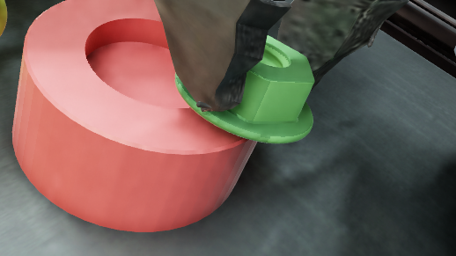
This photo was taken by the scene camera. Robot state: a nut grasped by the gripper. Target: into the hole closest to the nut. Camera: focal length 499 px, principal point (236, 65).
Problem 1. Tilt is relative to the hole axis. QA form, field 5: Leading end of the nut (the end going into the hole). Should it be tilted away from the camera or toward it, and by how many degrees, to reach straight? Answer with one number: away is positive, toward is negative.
9°
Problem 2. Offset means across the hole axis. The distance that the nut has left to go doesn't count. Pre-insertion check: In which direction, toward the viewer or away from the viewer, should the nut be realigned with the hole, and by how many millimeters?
Away from the viewer, 7.4 mm
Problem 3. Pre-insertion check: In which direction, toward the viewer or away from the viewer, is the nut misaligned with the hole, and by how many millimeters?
Toward the viewer, 7.4 mm
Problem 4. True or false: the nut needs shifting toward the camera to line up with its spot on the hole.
False
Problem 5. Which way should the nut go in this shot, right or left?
It should go left.
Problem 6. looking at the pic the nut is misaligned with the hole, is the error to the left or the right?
to the right
